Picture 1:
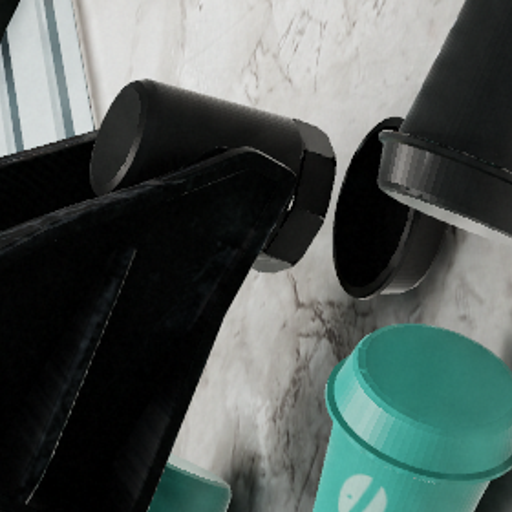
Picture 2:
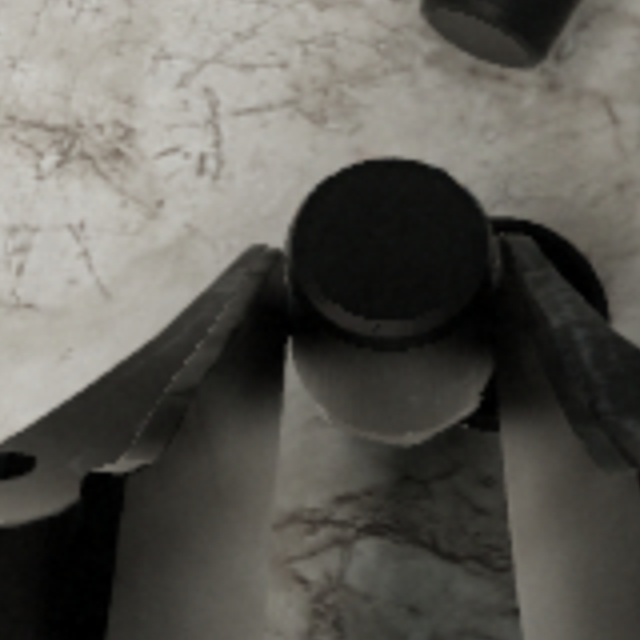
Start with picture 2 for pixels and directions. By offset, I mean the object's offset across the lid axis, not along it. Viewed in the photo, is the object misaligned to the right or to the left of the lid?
Left

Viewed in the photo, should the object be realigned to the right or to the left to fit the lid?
Right

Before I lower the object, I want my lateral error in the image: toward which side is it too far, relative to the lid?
The left.

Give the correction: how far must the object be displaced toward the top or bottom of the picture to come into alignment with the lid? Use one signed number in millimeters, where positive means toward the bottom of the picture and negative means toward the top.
-7 mm

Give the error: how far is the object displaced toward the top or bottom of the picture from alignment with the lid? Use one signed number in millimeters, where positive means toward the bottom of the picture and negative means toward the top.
+7 mm

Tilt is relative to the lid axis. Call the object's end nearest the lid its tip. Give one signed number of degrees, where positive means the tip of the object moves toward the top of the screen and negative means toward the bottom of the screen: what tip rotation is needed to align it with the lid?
6

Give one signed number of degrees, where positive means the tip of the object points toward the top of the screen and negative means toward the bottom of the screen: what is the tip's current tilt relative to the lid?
-6
